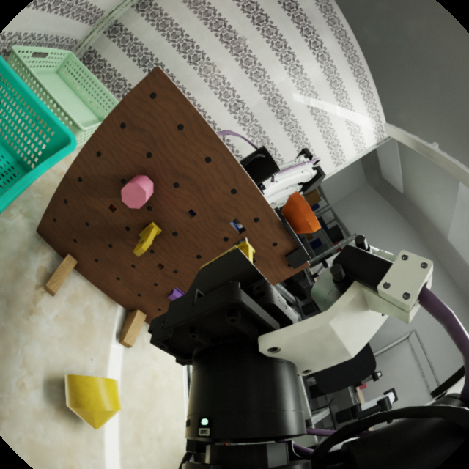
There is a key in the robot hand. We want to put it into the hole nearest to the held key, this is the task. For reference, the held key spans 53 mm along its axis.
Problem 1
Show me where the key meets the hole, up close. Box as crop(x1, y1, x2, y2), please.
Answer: crop(180, 170, 280, 270)
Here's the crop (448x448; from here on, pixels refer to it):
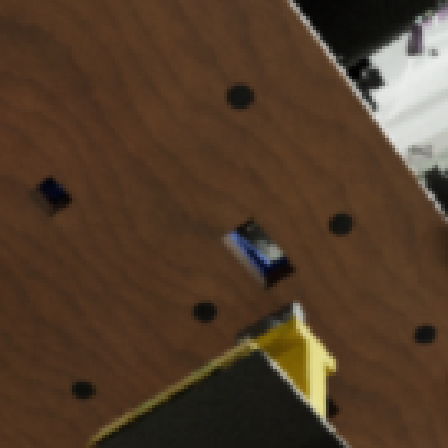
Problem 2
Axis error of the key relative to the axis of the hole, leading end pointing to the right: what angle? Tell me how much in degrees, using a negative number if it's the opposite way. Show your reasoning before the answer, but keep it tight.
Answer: Leading end at [269, 322]
10 mm back along its center line: [268, 350]
If it were straight, that would be at [272, 349]
The difference has a component of 4.2 px to the left
At about 4.72 px/mm, that's 4.2 / 4.72 = 0.9 mm
Its back end leans asin(0.9 / 10) = 5° that way, so its leading end points to the right
Answer: +5
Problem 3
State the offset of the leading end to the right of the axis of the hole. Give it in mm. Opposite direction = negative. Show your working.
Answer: Leading end at [269, 322], hole at [259, 254]
Gap along the axis ≈ 21.9 mm
Pushed straight in, it lands at [262, 271]
Its miss has a component of 1.3 px to the right
Scale that way ≈ 4.2 px/mm
Offset = 1.3 / 4.2 = 0.3 mm
Answer: +0.3
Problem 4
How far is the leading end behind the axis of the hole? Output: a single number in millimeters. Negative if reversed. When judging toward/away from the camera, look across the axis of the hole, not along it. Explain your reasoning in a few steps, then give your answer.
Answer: Leading end at [269, 322], hole at [259, 254]
Gap along the axis ≈ 21.9 mm
Pushed straight in, it lands at [262, 271]
Its miss has a component of 16.6 px away from the viewer
Scale that way ≈ 3.59 px/mm
Offset = 16.6 / 3.59 = 4.6 mm
Answer: +4.6
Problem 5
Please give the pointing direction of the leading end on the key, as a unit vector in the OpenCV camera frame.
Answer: [0.04, -0.55, 0.83]
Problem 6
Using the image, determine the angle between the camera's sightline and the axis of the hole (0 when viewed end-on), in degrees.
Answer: 31
